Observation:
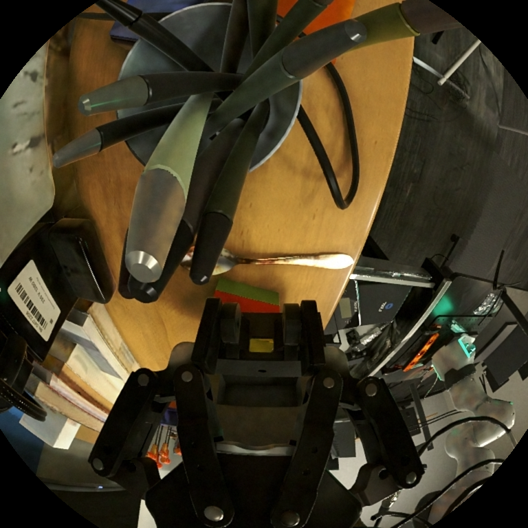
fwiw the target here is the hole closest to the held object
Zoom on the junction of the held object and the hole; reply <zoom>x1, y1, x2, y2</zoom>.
<zoom>150, 240, 340, 430</zoom>
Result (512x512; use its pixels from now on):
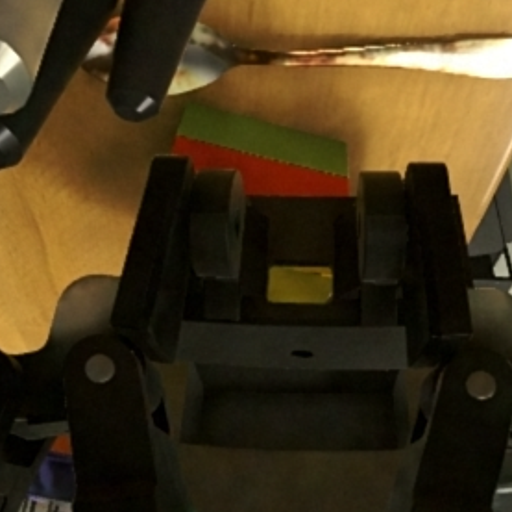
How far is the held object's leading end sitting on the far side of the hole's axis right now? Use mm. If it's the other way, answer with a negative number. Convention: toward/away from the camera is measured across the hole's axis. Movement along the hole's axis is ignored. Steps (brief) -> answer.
Leading end at [303, 311], hole at [295, 404]
Gap along the axis ≈ 58.1 mm
Pushed straight in, it lands at [305, 392]
Its miss has a component of 11.8 px away from the camera
Scale that way ≈ 2.56 px/mm
Offset = 11.8 / 2.56 = 4.6 mm
=> +4.6
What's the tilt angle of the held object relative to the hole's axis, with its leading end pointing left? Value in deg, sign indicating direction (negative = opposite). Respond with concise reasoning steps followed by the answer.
Leading end at [303, 311]
50 mm back along its center line: [297, 209]
If it were straight, that would be at [301, 187]
The difference has a component of 4.6 px left
At about 4.98 px/mm, that's 4.6 / 4.98 = 0.9 mm
Its tail end leans asin(0.9 / 50) = 1° that way, so its leading end points right
=> -1
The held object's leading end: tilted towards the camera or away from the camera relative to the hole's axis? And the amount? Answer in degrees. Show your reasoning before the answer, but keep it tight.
If it were straight, the held object would be seen about 30° from end-on
It's seen about 24° from end-on
Its tail end leans 30 - 24 = 6° towards the camera, so its leading end points away from the camera
=> away, 6°
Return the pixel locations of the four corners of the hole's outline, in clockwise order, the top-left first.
[190, 355], [403, 358], [411, 449], [178, 444]
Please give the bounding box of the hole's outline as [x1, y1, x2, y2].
[178, 355, 411, 449]
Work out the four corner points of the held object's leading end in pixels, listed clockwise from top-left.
[173, 252], [438, 254], [451, 367], [155, 363]
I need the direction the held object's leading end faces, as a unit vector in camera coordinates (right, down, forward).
[0.02, 0.75, 0.67]
